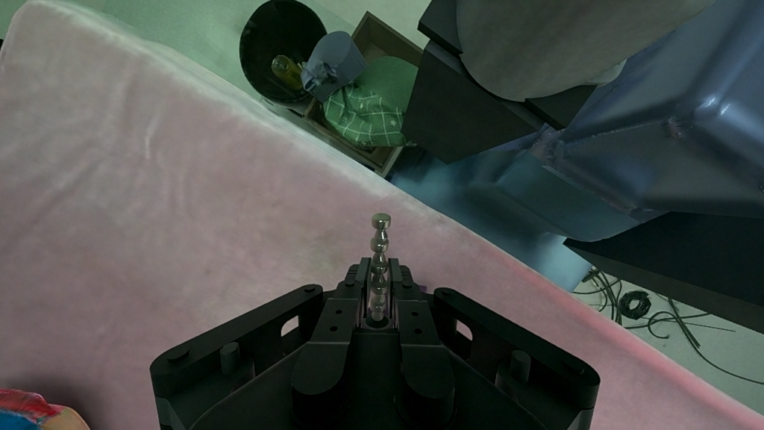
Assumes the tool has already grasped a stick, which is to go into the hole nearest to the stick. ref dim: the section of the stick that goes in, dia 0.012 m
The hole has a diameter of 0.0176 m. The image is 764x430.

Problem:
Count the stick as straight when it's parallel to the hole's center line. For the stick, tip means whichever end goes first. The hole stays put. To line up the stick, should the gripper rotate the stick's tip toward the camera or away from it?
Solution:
Rotate the tip 17° toward the camera.

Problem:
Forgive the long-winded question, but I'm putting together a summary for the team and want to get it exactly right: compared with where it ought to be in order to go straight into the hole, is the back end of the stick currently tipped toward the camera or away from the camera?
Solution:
Toward

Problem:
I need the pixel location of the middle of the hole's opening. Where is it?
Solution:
[377, 321]

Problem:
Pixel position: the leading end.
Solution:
[377, 317]

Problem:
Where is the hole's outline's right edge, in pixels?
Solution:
[389, 321]

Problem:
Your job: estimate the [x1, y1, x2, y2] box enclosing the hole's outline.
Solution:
[365, 314, 388, 328]

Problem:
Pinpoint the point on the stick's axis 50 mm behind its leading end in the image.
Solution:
[378, 261]

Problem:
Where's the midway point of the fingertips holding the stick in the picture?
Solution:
[379, 275]

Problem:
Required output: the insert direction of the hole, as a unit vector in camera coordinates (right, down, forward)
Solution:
[-0.02, 0.99, 0.12]

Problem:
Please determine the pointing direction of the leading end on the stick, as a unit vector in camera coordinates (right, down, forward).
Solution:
[-0.02, 0.92, 0.40]

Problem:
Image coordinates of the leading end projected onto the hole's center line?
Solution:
[377, 316]

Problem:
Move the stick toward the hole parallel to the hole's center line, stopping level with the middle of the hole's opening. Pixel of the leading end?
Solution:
[377, 321]
